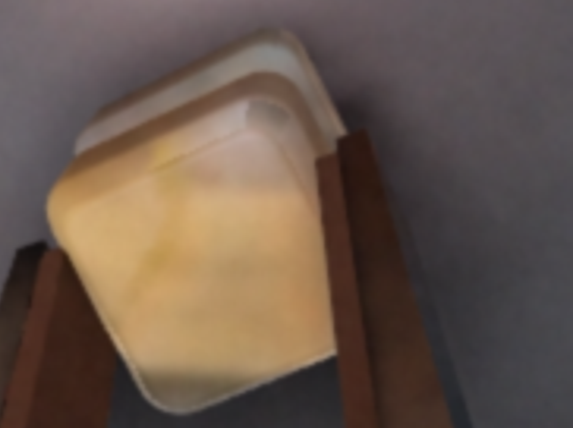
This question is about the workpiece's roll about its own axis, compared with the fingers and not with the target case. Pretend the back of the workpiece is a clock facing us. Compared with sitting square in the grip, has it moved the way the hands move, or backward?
It has moved backward, 5°.

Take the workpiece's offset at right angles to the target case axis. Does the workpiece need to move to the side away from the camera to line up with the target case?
No

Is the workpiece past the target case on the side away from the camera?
Yes

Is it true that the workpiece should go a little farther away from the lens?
No
